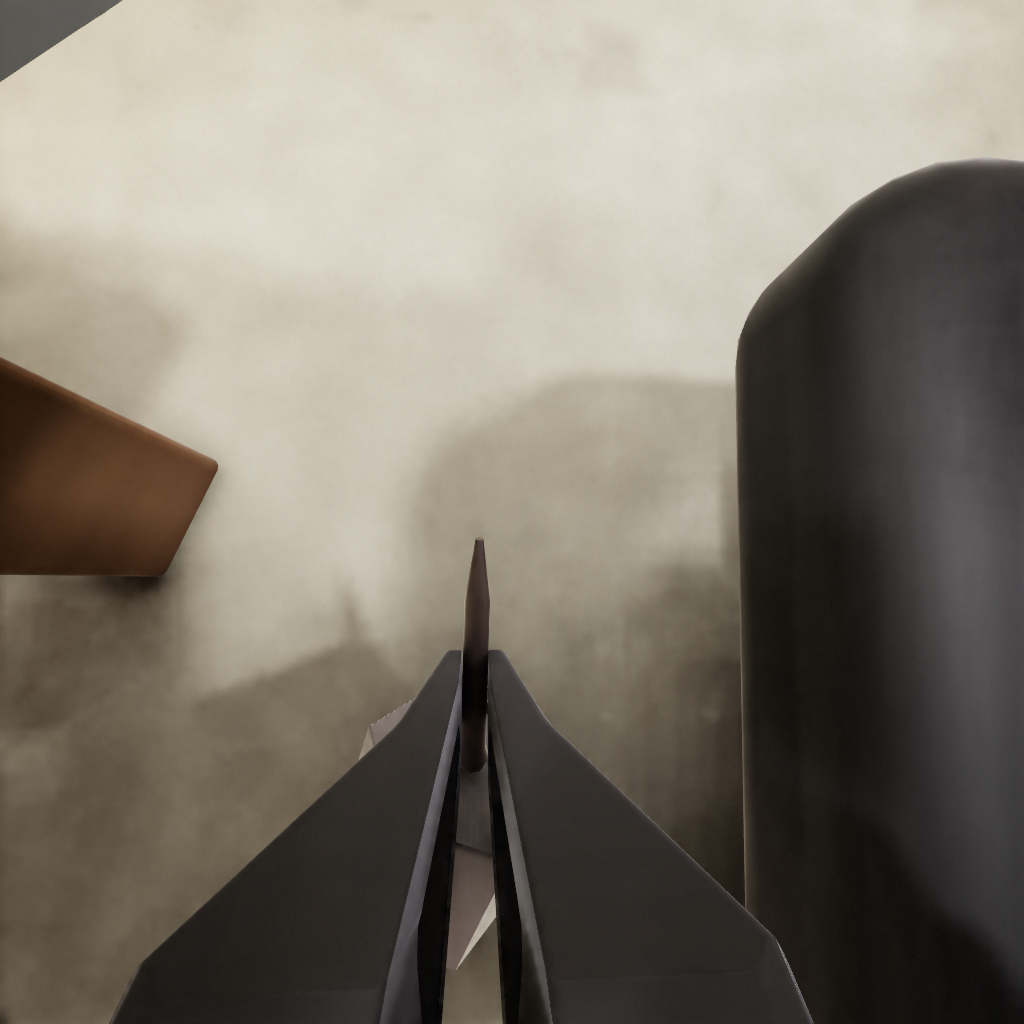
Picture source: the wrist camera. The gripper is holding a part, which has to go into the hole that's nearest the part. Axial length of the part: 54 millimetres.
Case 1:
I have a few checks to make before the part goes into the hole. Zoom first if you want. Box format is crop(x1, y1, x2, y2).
crop(380, 630, 590, 840)
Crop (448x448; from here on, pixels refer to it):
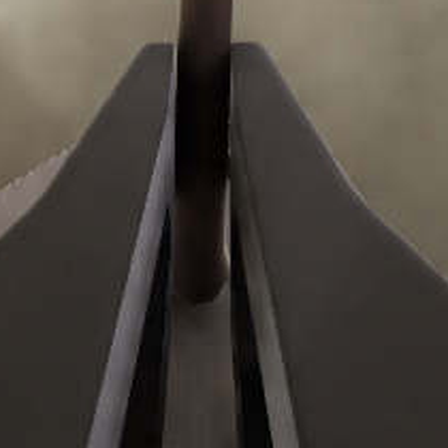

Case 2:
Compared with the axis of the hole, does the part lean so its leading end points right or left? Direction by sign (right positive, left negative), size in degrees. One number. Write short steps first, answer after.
Leading end at [197, 281]
30 mm back along its center line: [204, 36]
If it were straight, that would be at [289, 61]
The difference has a component of 87.7 px left
At about 10.45 px/mm, that's 87.7 / 10.45 = 8.4 mm
Its tail end leans asin(8.4 / 30) = 16° that way, so its leading end points right
=> +16

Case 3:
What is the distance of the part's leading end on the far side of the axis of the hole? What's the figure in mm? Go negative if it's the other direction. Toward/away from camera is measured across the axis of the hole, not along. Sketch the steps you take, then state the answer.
Leading end at [197, 281], hole at [190, 272]
Gap along the axis ≈ 3.3 mm
Pushed straight in, it lands at [188, 303]
Its miss has a component of 28.4 px toward the camera
Scale that way ≈ 7.45 px/mm
Offset = 28.4 / 7.45 = 3.8 mm
=> -3.8
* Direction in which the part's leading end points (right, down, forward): [-0.05, 0.94, 0.33]
